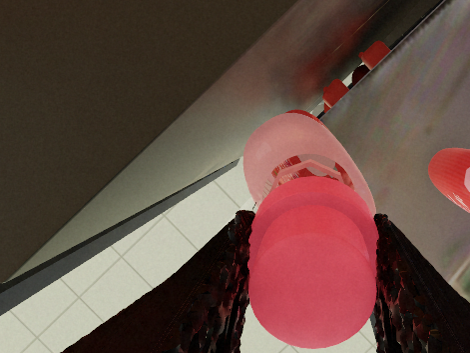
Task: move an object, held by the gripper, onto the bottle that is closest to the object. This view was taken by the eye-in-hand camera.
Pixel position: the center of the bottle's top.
(308, 206)
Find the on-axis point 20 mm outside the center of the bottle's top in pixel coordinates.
(307, 224)
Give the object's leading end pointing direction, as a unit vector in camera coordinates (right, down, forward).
[0.01, -0.15, 0.99]
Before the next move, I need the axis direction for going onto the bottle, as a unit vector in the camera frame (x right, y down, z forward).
[0.00, -0.04, 1.00]
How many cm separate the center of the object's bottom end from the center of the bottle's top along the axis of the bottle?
Unclear when looking along the axis: roughly 0.90 to 2.20 cm. A side view would settle it.
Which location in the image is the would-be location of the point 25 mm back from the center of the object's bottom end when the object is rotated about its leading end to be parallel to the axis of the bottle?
(313, 276)
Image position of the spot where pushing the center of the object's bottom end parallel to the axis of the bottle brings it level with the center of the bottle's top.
(313, 218)
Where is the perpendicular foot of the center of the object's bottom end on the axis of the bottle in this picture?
(307, 222)
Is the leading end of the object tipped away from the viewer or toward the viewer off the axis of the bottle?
toward
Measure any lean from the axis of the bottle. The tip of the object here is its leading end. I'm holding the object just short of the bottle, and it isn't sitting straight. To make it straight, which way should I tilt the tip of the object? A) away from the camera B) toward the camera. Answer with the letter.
A
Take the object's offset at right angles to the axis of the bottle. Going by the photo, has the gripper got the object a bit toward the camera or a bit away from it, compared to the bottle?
A bit away from the camera, 4.2 mm.
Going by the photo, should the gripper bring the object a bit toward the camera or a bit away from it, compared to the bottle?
A bit toward the camera, 4.2 mm.
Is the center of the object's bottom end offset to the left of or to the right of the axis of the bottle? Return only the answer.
right
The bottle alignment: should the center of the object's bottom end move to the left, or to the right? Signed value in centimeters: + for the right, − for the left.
-0.18
